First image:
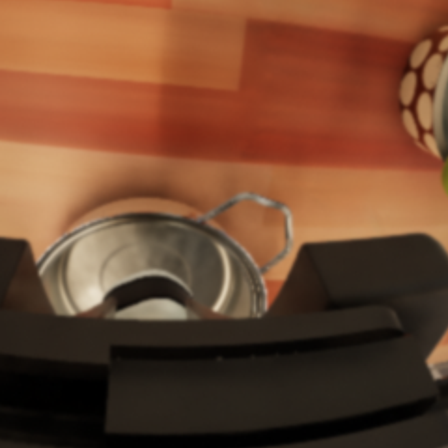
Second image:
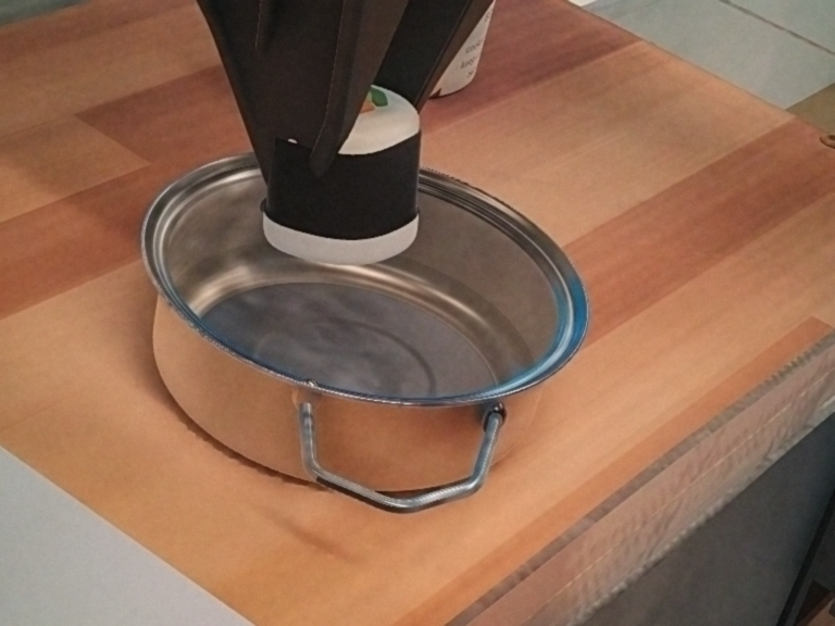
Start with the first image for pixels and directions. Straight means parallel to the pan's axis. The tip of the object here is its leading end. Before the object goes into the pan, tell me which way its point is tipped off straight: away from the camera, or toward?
Away
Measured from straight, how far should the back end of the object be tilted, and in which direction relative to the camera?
10.2°, away from the camera
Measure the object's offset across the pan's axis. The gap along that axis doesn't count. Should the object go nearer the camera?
No
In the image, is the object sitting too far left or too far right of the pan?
Right
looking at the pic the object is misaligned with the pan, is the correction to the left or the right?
to the left
